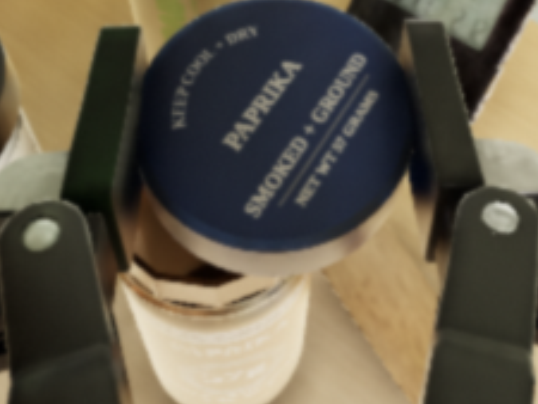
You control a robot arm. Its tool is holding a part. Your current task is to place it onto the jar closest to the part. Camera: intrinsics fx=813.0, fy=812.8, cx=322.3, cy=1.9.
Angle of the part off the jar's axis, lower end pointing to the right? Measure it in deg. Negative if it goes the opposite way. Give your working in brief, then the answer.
Lower end at (275, 142)
10 mm back along its center line: (274, 118)
If it were straight, that would be at (274, 114)
The difference has a component of 0.7 px to the left
At about 5.63 px/mm, that's 0.7 / 5.63 = 0.1 mm
Its top leans asin(0.1 / 10) = 1° that way, so its lower end points to the right
Final answer: 1
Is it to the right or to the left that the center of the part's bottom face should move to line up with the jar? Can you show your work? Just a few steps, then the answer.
Lower end at (275, 142), jar at (209, 178)
Gap along the axis ≈ 13.2 mm
Pushed straight on, it lands at (275, 175)
Its miss has a component of 65.8 px to the right
Scale that way ≈ 5.04 px/mm
Offset = 65.8 / 5.04 = 13.1 mm
Final answer: Left
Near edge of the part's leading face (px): (289, 276)
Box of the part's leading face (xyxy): [140, 30, 407, 277]
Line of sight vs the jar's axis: 28°
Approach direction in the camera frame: [-0.04, 0.63, 0.77]
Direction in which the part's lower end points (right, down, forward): [-0.04, 0.57, 0.82]
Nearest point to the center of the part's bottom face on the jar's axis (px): (205, 145)
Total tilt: 5°
